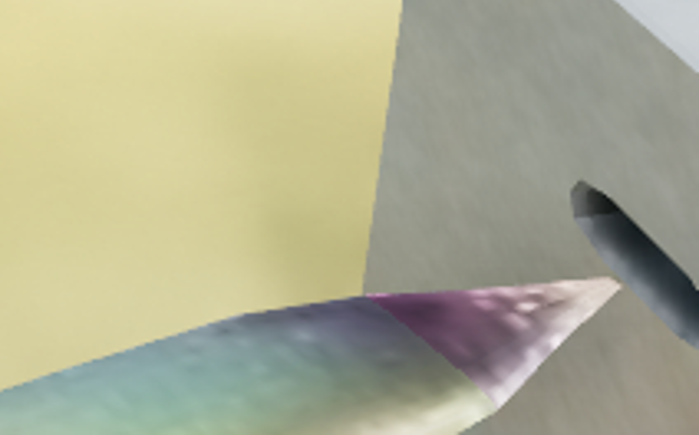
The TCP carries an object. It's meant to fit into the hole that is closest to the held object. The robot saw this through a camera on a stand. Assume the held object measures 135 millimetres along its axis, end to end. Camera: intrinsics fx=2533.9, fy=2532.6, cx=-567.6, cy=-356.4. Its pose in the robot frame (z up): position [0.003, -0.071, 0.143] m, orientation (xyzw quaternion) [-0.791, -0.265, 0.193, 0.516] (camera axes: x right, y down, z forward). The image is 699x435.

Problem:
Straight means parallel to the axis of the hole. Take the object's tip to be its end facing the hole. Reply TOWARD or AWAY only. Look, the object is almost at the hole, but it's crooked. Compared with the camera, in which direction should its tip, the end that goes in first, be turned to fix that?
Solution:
TOWARD
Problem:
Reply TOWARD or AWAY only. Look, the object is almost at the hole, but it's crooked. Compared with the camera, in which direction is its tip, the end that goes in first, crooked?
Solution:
AWAY
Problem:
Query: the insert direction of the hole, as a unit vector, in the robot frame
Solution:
[0.67, 0.74, 0.00]
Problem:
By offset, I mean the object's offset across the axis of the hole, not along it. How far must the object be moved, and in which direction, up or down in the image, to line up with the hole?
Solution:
0.8 mm up
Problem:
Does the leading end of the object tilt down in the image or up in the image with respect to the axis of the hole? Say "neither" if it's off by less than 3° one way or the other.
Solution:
Up
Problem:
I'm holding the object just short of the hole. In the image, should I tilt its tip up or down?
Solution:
Down
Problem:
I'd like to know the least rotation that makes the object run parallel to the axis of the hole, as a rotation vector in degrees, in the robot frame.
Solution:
[-1, 1, -13]
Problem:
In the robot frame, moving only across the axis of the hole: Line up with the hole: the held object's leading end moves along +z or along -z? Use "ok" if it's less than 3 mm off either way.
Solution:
ok
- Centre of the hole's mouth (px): x=641, y=264
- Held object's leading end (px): x=615, y=282
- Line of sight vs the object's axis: 51°
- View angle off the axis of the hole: 59°
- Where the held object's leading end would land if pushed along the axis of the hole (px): x=640, y=278
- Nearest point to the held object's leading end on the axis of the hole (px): x=617, y=268
